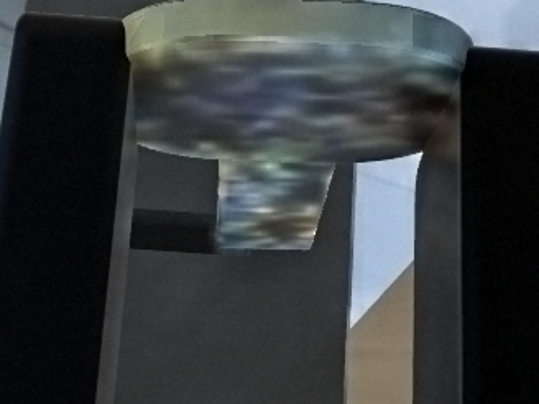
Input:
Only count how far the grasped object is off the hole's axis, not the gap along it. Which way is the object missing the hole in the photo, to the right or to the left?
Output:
It's missing it to the right.
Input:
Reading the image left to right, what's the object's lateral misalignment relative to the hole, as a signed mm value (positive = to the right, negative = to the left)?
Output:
+10.6 mm
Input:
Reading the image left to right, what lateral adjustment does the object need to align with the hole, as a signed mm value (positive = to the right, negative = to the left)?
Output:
-10.6 mm
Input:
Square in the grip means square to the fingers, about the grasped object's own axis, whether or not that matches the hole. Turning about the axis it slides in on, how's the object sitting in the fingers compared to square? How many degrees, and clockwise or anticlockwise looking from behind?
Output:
2 degrees anticlockwise
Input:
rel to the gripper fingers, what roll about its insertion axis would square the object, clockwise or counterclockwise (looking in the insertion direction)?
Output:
clockwise
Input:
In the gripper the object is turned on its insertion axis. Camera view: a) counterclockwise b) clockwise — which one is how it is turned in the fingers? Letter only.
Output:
a
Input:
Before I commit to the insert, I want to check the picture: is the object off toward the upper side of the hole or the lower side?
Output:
It's off toward the lower side in the picture.
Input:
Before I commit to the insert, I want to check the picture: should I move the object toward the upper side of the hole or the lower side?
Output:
Move it toward the upper side in the picture.
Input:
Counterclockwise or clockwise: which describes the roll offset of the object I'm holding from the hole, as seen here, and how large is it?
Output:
Counterclockwise, 2°.
